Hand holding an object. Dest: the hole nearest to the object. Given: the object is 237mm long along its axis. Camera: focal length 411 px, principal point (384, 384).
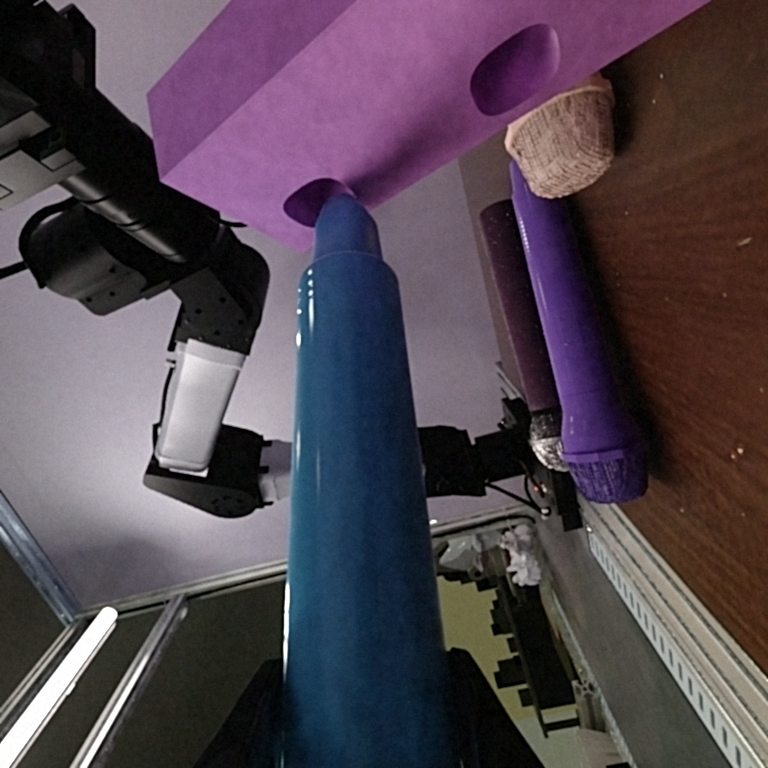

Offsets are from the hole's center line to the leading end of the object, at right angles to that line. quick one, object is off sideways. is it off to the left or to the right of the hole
to the right
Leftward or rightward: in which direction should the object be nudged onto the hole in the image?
Leftward
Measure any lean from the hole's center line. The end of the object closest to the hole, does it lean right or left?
It leans right.
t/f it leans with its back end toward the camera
true
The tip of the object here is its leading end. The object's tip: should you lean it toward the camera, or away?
toward
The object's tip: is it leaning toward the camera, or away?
away
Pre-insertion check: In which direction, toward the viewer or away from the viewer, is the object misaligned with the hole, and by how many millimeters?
Away from the viewer, 2.6 mm
